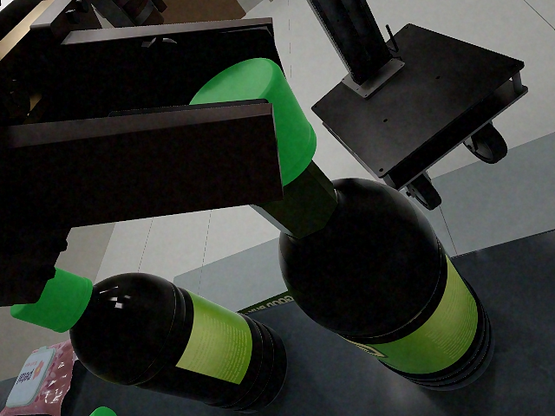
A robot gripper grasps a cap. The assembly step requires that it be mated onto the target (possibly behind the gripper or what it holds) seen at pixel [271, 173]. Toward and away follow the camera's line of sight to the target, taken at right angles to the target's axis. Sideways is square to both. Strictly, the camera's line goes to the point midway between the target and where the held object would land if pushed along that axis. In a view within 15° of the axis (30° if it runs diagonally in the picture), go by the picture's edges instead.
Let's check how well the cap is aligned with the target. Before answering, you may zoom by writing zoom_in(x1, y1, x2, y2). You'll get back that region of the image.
zoom_in(180, 40, 350, 210)
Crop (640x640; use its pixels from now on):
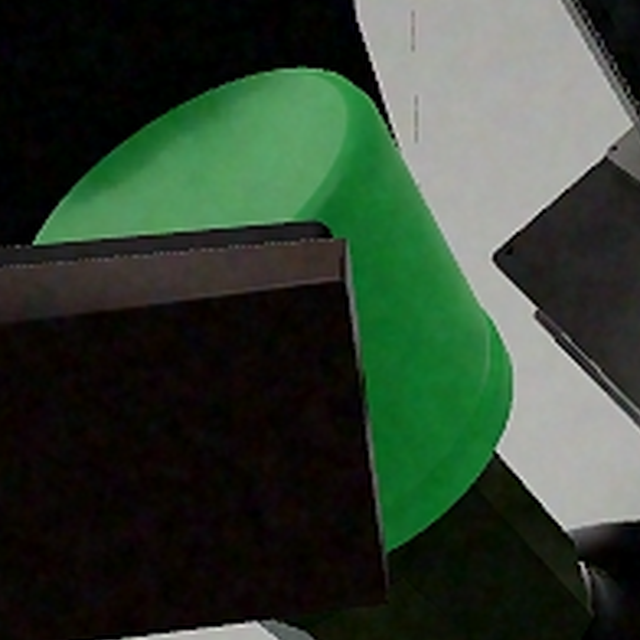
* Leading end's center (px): (342, 437)
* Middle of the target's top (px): (344, 503)
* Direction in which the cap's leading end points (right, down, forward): [0.42, 0.57, 0.70]
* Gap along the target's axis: 4.1 mm
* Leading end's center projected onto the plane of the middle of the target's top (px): (370, 466)
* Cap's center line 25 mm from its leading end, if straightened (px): (134, 222)
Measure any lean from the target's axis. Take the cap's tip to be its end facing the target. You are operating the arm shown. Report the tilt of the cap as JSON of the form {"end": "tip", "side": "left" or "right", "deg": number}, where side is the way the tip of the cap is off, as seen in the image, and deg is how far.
{"end": "tip", "side": "left", "deg": 9}
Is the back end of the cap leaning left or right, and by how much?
Right, 9°
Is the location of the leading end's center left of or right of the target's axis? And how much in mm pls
Right, 3.7 mm
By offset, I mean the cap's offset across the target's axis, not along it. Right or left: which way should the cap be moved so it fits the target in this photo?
left
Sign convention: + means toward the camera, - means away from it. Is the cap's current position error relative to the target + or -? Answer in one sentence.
The error is -.
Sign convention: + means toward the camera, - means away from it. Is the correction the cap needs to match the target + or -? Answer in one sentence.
The correction is +.
